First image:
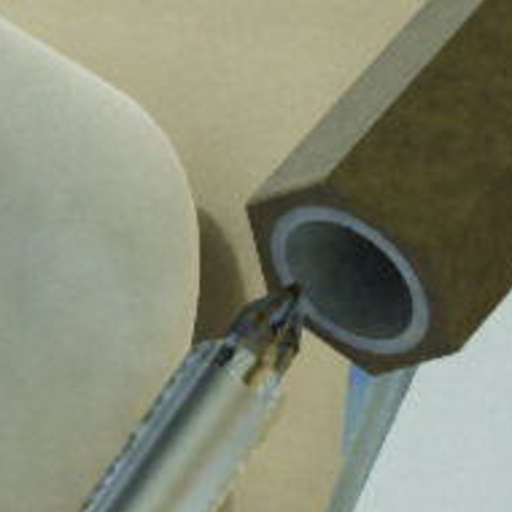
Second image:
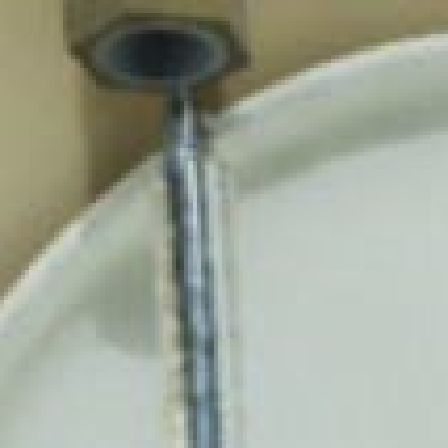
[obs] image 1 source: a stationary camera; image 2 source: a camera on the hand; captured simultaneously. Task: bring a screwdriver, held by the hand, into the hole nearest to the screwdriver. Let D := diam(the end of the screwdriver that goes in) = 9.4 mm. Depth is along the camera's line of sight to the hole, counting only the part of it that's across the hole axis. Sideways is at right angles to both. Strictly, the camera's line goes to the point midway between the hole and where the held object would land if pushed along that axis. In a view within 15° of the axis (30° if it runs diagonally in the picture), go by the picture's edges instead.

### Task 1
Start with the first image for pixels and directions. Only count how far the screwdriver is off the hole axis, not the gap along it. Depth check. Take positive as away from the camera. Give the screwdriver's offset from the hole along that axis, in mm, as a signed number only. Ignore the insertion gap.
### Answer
-2.5

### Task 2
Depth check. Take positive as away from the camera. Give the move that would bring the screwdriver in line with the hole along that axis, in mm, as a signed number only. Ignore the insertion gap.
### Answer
+2.5

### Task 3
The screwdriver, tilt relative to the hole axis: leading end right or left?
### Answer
left

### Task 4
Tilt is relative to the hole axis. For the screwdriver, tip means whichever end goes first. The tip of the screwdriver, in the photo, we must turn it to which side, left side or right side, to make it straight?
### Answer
right

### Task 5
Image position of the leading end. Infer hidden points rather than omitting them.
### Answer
[300, 287]

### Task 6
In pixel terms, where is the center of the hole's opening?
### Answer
[348, 280]

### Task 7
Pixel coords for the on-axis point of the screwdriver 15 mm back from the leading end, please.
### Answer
[216, 410]

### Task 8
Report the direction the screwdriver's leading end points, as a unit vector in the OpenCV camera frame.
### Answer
[0.47, -0.69, 0.55]

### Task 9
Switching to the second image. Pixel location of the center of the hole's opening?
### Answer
[160, 55]

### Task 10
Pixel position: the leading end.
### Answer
[181, 83]

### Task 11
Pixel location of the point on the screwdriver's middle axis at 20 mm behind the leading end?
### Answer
[195, 242]

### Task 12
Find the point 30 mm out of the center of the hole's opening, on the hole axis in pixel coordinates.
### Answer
[176, 281]

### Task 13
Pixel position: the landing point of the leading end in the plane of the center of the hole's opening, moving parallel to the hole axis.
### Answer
[178, 43]

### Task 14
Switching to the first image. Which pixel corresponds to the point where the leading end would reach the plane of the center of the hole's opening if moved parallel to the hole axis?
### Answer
[336, 246]

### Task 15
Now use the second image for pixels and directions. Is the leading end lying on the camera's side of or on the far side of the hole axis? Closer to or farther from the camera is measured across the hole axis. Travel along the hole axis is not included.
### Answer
camera's side

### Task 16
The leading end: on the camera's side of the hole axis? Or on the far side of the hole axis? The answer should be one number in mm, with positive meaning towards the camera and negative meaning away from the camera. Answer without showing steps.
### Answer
2.9
